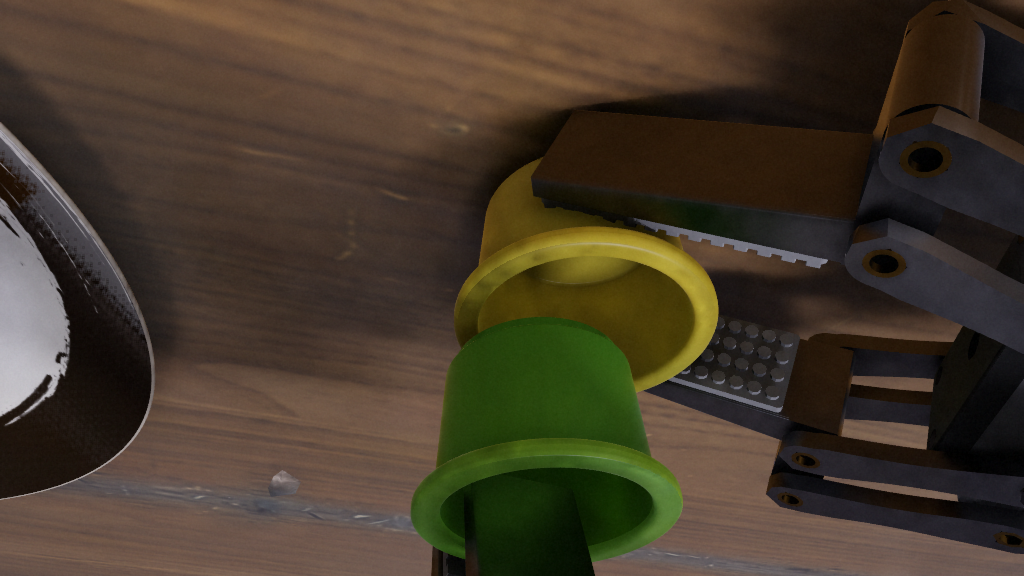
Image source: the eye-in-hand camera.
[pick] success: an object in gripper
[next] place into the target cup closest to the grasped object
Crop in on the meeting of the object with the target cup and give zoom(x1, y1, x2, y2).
zoom(330, 100, 780, 550)
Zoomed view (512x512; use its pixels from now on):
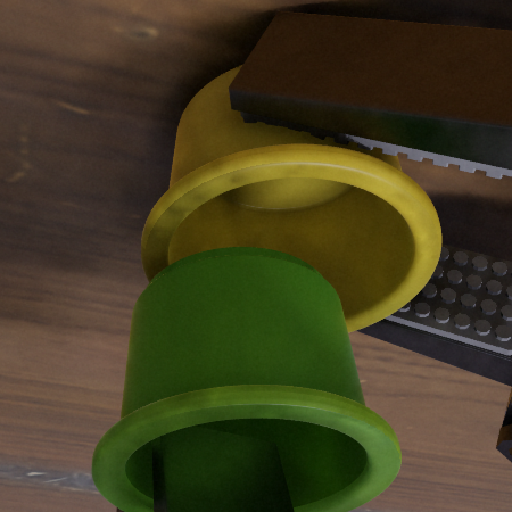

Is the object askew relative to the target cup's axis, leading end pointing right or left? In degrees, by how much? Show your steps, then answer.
Leading end at [235, 305]
30 mm back along its center line: [245, 453]
If it were straight, that would be at [239, 453]
The difference has a component of 5.5 px right
At about 5.99 px/mm, that's 5.5 / 5.99 = 0.9 mm
Its back end leans asin(0.9 / 30) = 2° that way, so its leading end points left
So: 2° left

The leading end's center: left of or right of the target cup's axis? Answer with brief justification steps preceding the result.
Leading end at [235, 305], target cup at [289, 264]
Gap along the axis ≈ 1.8 mm
Pushed straight in, it lands at [235, 297]
Its miss has a component of 55.4 px left
Scale that way ≈ 5.32 px/mm
Offset = 55.4 / 5.32 = 10.4 mm
So: Left

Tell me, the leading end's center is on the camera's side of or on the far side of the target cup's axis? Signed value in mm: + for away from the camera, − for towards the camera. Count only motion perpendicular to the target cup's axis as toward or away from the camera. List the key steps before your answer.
Leading end at [235, 305], target cup at [289, 264]
Gap along the axis ≈ 1.8 mm
Pushed straight in, it lands at [235, 297]
Its miss has a component of 30.3 px away from the camera
Scale that way ≈ 3.15 px/mm
Offset = 30.3 / 3.15 = 9.6 mm
So: 9.6

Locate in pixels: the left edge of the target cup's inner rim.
[166, 270]

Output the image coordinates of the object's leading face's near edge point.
[230, 245]

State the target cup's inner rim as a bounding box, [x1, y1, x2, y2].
[167, 180, 413, 331]

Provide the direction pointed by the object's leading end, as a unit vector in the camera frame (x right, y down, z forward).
[-0.03, -0.75, 0.66]
